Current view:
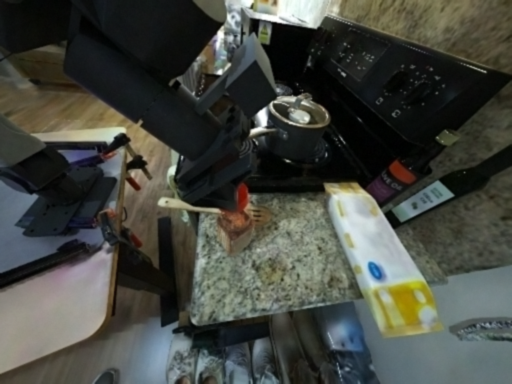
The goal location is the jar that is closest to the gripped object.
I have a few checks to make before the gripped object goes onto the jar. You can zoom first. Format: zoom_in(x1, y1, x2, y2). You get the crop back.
zoom_in(180, 150, 280, 250)
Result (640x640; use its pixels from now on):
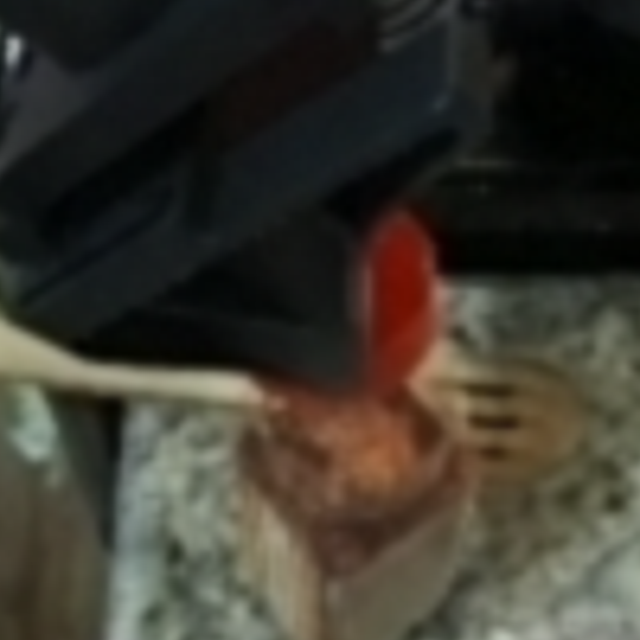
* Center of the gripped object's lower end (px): (335, 316)

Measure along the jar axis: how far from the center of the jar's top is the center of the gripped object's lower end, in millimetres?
Unclear at this size: probably 0 to 19 mm. A closer look would help.
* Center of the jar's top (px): (360, 389)
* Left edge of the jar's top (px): (260, 386)

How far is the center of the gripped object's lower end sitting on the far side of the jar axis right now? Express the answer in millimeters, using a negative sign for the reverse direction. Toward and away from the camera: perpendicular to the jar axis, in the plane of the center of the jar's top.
+19.5

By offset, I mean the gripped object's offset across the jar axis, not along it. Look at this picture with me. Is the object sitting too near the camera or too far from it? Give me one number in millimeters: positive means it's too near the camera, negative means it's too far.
-19.5 mm
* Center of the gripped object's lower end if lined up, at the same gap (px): (361, 379)

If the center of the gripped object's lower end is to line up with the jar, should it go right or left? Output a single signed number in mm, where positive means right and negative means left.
+7.5

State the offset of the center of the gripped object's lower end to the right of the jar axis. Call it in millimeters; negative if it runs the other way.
-7.5
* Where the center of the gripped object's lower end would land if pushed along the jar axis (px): (335, 326)

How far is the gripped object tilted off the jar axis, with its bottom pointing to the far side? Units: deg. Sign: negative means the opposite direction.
0
